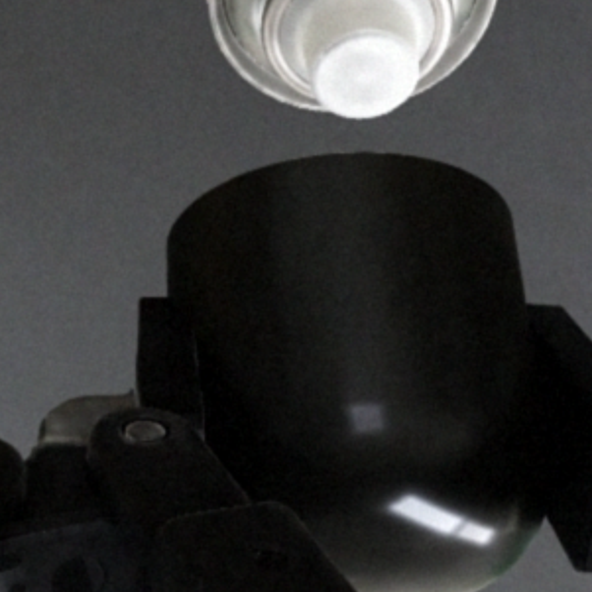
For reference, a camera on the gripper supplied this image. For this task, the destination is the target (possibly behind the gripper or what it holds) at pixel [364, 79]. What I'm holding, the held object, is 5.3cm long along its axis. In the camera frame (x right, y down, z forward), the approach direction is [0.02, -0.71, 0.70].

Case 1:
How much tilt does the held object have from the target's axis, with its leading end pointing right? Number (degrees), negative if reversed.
+1
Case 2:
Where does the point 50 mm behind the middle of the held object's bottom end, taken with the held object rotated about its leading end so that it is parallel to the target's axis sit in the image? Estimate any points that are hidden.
(369, 538)
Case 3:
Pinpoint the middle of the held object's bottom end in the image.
(336, 246)
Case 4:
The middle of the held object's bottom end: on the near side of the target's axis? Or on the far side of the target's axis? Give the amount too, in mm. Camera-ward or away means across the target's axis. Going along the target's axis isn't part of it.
far side, 10.5 mm
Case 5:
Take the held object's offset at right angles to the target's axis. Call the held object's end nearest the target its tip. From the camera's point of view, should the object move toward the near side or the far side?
Toward the near side.
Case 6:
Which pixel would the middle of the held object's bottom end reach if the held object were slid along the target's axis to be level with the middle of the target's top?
(324, 135)
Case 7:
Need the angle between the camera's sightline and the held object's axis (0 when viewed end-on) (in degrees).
61 deg
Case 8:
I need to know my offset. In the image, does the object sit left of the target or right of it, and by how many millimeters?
Left of it, 7.7 mm
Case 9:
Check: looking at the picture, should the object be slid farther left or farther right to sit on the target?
Farther right
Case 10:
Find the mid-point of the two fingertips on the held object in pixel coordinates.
(339, 350)
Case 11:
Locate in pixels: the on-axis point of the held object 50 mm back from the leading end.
(366, 579)
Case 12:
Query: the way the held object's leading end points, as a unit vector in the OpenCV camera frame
[-0.01, -0.87, 0.49]
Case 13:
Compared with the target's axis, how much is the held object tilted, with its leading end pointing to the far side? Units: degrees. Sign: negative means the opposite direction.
-15
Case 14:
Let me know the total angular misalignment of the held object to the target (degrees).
15 deg
